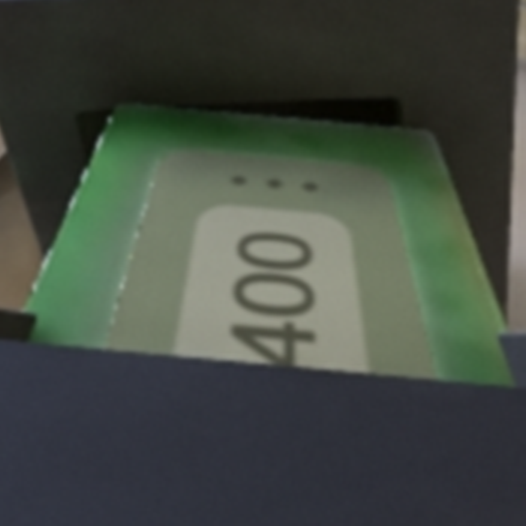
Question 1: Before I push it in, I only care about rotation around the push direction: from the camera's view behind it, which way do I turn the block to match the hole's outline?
Counterclockwise
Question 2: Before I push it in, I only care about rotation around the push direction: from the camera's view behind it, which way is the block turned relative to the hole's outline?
Clockwise
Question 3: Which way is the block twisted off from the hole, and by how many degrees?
Clockwise, 10°
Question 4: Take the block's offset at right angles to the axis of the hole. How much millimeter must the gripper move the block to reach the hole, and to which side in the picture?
4.7 mm to the left
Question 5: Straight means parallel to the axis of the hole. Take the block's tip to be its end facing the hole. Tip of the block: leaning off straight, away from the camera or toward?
Away
